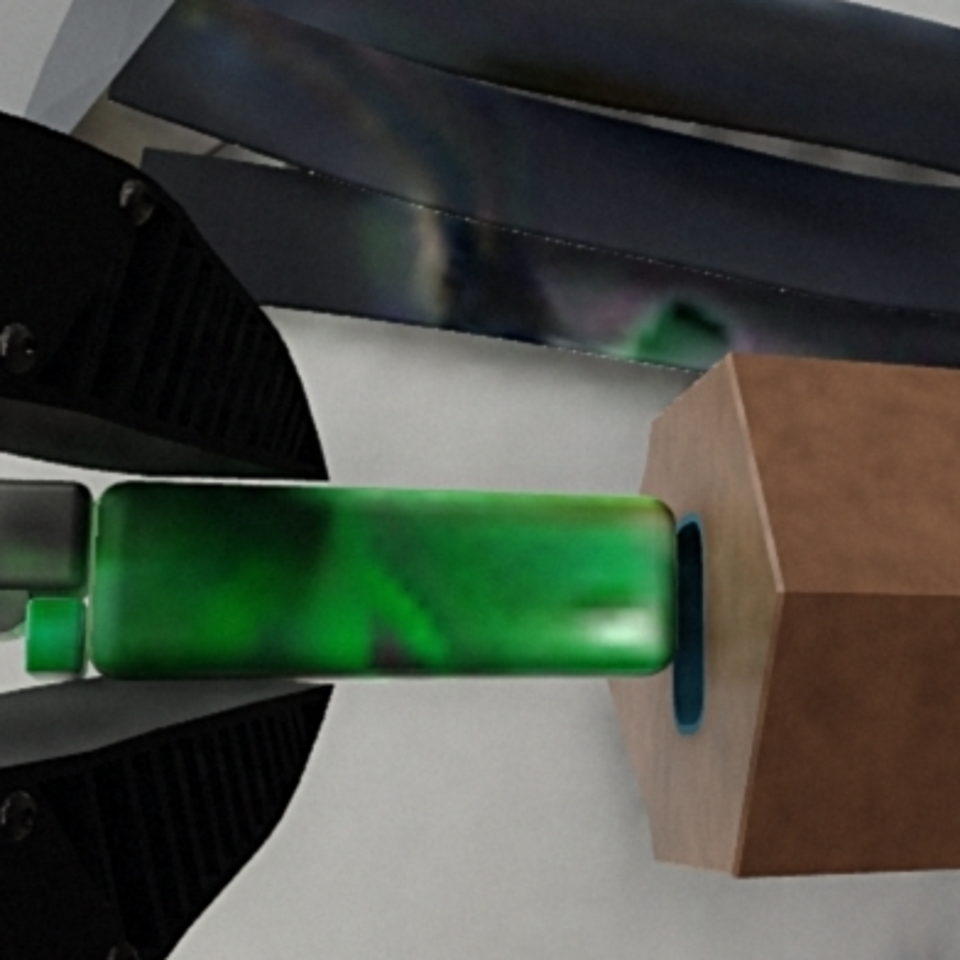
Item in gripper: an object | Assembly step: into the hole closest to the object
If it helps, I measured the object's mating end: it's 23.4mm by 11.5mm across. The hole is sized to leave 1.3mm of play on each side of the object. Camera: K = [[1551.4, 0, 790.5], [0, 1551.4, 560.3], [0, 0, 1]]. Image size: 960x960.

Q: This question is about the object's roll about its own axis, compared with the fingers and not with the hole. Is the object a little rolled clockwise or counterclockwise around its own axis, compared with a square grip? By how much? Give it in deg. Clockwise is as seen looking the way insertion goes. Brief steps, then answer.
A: Across its leading end, its midline runs from [671, 507] to [674, 670]
Square in the fingers, that would run from [675, 505] to [670, 670]
So it's rolled about 10° counterclockwise
=> 10° counterclockwise
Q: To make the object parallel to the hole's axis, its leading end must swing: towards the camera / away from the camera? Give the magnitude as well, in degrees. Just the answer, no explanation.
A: 0°
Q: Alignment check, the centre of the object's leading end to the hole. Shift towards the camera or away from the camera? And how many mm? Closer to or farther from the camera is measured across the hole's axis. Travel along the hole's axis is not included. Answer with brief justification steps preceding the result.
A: Leading end at [672, 587], hole at [687, 624]
Gap along the axis ≈ 1.9 mm
Pushed straight in, it lands at [687, 588]
Its miss has a component of 1.0 px away from the camera
Scale that way ≈ 2.12 px/mm
Offset = 1.0 / 2.12 = 0.5 mm
=> 0.5 mm towards
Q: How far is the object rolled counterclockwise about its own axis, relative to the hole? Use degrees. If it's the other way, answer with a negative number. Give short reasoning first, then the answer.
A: Across its leading end, its midline runs from [671, 507] to [674, 670]
Matched to the hole, that would run from [672, 506] to [673, 670]
So it's rolled about 2° counterclockwise
=> 2
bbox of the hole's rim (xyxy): [672, 515, 704, 727]
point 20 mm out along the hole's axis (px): [532, 621]
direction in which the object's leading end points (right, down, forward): [0.94, 0.03, 0.33]
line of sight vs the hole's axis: 74°
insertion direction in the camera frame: [0.94, 0.03, 0.33]
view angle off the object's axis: 75°
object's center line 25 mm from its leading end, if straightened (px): [475, 583]
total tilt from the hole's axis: 0°
